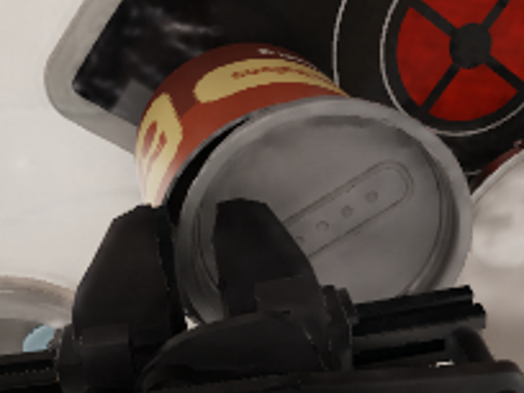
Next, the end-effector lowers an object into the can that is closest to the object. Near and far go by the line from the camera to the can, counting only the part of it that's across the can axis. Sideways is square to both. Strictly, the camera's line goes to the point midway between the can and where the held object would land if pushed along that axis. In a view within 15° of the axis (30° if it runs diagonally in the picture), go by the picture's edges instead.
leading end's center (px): x=321, y=223
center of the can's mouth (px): x=293, y=233
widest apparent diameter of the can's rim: 265 px
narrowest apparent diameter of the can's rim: 224 px
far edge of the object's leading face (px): x=377, y=316
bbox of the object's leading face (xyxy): [185, 94, 450, 333]
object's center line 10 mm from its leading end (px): x=329, y=244
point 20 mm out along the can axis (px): x=318, y=277
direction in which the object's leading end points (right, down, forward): [-0.17, -0.46, 0.87]
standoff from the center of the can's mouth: 5.4 mm
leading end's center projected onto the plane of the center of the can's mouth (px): x=314, y=213
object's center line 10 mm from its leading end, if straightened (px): x=335, y=244
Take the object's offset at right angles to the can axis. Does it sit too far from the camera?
No.
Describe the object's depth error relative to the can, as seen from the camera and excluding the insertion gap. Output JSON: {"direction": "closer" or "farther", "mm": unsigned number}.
{"direction": "closer", "mm": 1.7}
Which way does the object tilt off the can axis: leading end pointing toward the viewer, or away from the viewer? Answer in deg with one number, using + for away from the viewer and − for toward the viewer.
4
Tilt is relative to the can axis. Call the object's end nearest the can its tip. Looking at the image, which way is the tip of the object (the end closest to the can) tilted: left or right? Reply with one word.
right
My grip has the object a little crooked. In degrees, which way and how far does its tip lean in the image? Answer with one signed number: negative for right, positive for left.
-6°
